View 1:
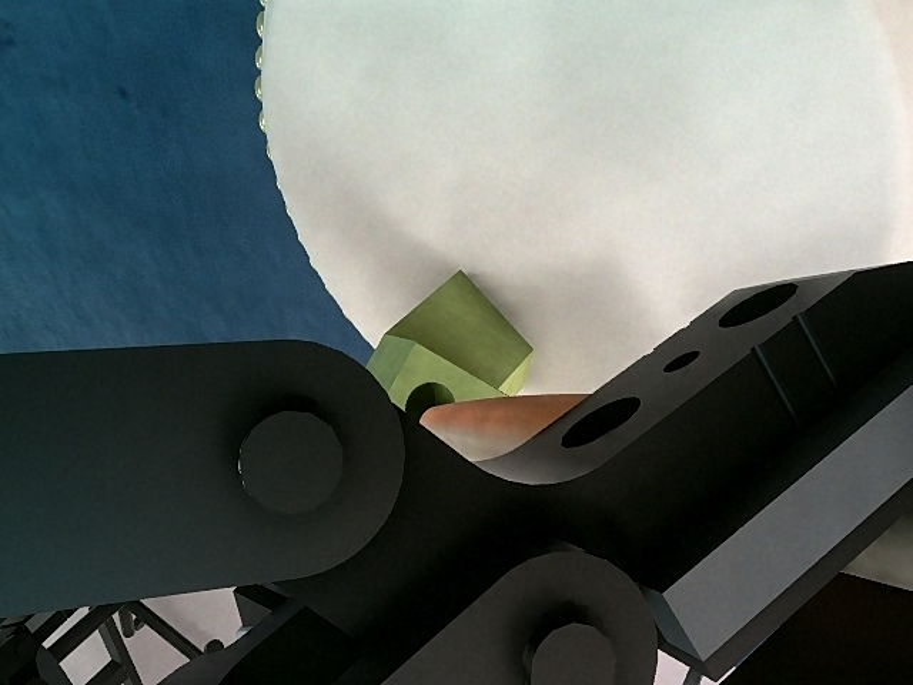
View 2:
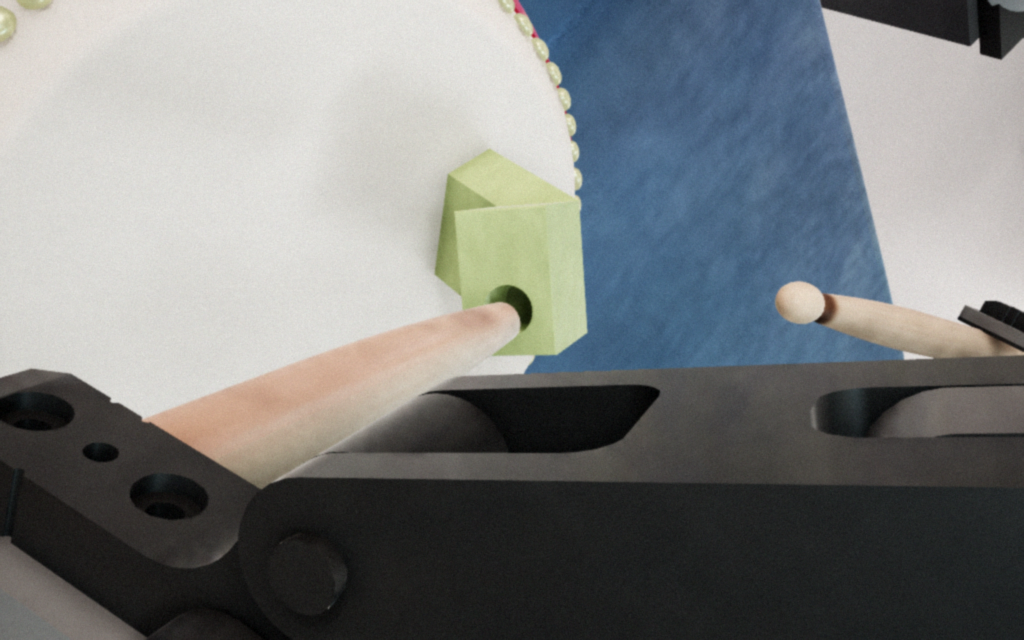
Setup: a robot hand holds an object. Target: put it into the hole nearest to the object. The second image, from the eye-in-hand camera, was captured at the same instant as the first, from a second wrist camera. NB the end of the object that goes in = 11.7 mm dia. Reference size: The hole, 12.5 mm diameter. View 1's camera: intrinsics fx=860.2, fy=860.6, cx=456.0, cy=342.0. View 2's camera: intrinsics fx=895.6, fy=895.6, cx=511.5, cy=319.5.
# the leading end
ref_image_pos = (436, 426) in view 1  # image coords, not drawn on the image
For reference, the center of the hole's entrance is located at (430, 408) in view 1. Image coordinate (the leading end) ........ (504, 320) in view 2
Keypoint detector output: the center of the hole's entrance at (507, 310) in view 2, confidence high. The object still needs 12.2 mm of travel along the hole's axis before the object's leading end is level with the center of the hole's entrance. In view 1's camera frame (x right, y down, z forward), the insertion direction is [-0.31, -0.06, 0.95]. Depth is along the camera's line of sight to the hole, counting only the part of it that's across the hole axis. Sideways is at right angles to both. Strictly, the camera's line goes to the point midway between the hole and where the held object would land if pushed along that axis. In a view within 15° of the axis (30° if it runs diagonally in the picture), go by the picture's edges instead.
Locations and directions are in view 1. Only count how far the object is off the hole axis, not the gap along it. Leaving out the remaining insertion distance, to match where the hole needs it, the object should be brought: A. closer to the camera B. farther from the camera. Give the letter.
B
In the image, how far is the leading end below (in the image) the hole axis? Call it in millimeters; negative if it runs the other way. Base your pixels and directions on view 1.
3
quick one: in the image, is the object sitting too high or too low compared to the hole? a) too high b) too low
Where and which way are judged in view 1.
b
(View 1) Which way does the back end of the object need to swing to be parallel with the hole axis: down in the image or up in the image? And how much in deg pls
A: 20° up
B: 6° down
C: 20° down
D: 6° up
B
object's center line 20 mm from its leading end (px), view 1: (467, 431)
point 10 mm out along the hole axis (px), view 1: (443, 414)
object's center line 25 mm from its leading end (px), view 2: (453, 344)
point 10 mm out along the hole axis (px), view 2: (494, 316)
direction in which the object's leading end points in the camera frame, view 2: [0.41, -0.19, 0.89]
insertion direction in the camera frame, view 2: [0.31, -0.16, 0.94]
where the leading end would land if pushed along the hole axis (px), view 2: (520, 313)
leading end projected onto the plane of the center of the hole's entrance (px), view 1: (421, 418)
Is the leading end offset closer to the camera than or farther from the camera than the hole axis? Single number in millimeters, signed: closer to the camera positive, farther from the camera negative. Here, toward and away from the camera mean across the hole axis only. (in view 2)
3
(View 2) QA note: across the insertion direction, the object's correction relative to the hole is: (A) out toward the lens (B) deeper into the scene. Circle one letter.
B
